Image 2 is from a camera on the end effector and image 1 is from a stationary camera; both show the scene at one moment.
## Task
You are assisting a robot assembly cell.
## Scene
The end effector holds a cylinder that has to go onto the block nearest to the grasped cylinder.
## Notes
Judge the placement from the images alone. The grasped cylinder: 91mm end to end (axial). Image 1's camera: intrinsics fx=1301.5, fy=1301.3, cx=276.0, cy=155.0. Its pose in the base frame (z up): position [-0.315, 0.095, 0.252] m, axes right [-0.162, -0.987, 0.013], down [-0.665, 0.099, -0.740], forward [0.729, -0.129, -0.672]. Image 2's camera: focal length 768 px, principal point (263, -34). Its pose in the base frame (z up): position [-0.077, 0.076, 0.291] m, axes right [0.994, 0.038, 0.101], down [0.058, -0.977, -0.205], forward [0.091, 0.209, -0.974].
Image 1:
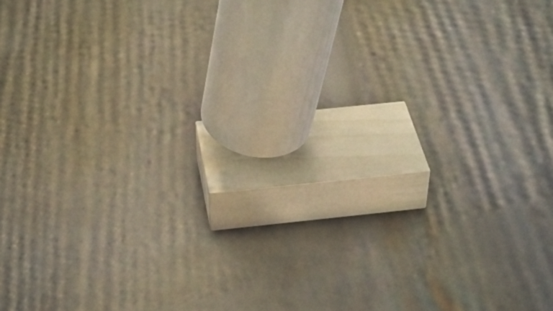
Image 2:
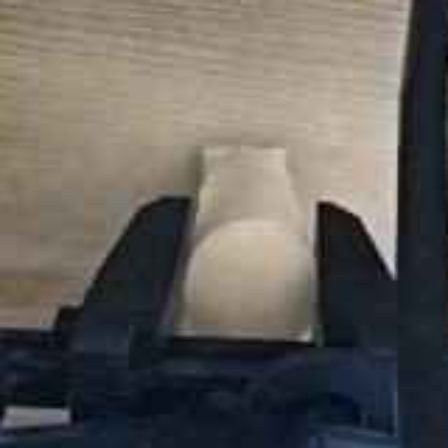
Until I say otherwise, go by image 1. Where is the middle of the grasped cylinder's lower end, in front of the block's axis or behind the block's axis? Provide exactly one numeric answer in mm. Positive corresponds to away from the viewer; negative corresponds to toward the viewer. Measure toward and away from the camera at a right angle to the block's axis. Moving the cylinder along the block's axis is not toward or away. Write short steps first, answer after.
Leading end at (256, 117), block at (310, 145)
Gap along the axis ≈ 11.4 mm
Pushed straight on, it lands at (256, 149)
Its miss has a component of 5.7 px toward the viewer
Scale that way ≈ 2.44 px/mm
Offset = 5.7 / 2.44 = 2.3 mm
Answer: -2.3
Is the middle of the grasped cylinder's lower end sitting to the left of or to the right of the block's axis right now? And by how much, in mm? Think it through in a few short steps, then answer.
Leading end at (256, 117), block at (310, 145)
Gap along the axis ≈ 11.4 mm
Pushed straight on, it lands at (256, 149)
Its miss has a component of 54.5 px to the left
Scale that way ≈ 3.66 px/mm
Offset = 54.5 / 3.66 = 14.9 mm
Answer: left, 14.9 mm
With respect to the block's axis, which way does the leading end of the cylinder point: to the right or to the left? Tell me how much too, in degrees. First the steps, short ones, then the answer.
Leading end at (256, 117)
30 mm back along its center line: (274, 31)
If it were straight, that would be at (256, 27)
The difference has a component of 18.1 px to the right
At about 3.99 px/mm, that's 18.1 / 3.99 = 4.5 mm
Its back end leans asin(4.5 / 30) = 9° that way, so its leading end points to the left
Answer: left, 9°
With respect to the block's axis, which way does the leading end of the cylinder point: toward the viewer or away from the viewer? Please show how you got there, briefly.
If it were straight, the cylinder would be seen about 49° from end-on
It's seen about 47° from end-on
Its back end leans 49 - 47 = 2° toward the viewer, so its leading end points away from the viewer
Answer: away
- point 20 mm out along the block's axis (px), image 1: (313, 88)
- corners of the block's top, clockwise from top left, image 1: (194, 120), (405, 100), (431, 170), (208, 194)
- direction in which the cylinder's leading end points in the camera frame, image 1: [-0.16, 0.70, 0.70]
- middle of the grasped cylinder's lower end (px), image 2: (247, 194)
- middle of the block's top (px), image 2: (241, 236)
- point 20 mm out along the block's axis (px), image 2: (246, 245)
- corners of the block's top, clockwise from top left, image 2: (202, 145), (287, 148), (282, 332), (192, 330)
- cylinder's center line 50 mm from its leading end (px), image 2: (248, 236)
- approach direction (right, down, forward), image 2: [-0.10, 0.20, 0.97]
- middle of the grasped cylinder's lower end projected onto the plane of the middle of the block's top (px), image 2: (244, 191)
